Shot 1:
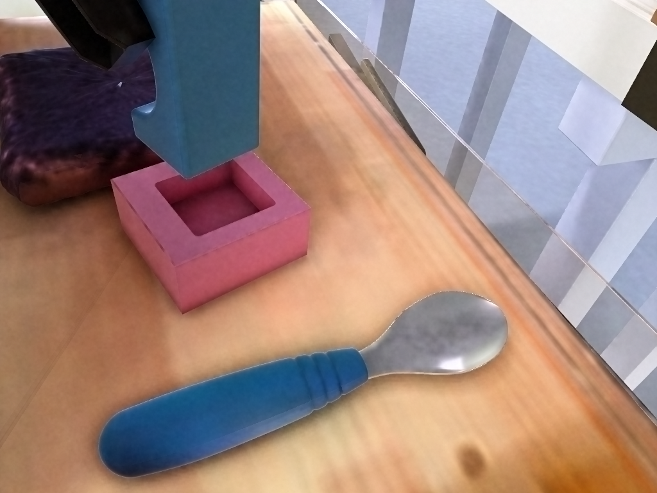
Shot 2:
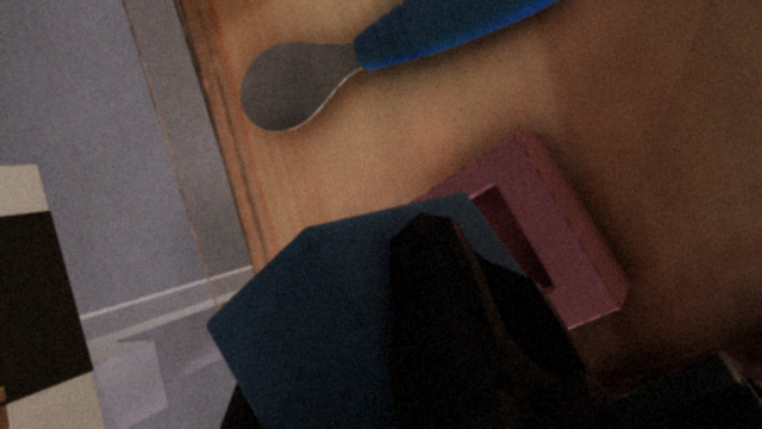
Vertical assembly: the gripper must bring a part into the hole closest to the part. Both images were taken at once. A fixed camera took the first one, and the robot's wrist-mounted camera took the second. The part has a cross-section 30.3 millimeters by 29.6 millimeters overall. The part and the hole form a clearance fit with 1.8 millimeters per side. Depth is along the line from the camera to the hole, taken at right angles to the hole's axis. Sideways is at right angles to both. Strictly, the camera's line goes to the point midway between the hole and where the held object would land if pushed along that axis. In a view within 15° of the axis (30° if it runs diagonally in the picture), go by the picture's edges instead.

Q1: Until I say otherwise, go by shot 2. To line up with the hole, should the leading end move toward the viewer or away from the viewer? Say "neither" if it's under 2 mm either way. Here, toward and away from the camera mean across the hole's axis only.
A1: away
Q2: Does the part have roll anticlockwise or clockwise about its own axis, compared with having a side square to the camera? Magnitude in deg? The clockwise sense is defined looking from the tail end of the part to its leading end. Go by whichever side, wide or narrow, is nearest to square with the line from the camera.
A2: 5.3 degrees anticlockwise
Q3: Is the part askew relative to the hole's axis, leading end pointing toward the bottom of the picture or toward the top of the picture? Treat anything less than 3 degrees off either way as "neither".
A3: neither
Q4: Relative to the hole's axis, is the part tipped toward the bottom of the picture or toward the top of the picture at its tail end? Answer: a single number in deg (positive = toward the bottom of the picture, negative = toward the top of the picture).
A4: -1.0
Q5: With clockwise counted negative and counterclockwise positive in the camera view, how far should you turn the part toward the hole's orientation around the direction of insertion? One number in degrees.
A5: -7.1°
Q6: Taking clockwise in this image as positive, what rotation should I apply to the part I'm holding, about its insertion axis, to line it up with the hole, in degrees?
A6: +7.1°
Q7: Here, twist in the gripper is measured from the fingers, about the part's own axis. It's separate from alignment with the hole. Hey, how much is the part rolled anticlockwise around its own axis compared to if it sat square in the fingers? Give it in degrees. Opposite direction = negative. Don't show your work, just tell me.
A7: -0.4
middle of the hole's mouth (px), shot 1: (215, 193)
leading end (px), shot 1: (198, 142)
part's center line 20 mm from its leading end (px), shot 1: (193, 88)
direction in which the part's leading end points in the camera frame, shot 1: [-0.10, 0.69, 0.72]
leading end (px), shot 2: (456, 273)
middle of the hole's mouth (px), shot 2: (475, 260)
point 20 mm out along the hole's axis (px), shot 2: (448, 277)
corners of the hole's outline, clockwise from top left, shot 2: (404, 235), (493, 181), (557, 289), (458, 334)
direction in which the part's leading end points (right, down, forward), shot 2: [0.51, -0.12, 0.85]
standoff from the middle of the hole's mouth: 24.3 mm
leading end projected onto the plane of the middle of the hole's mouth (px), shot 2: (489, 253)
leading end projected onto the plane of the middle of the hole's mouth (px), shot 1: (203, 198)
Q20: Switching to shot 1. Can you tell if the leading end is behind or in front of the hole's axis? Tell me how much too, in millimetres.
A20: 2.0 mm in front
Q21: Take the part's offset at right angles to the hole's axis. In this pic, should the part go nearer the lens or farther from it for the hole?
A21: Farther
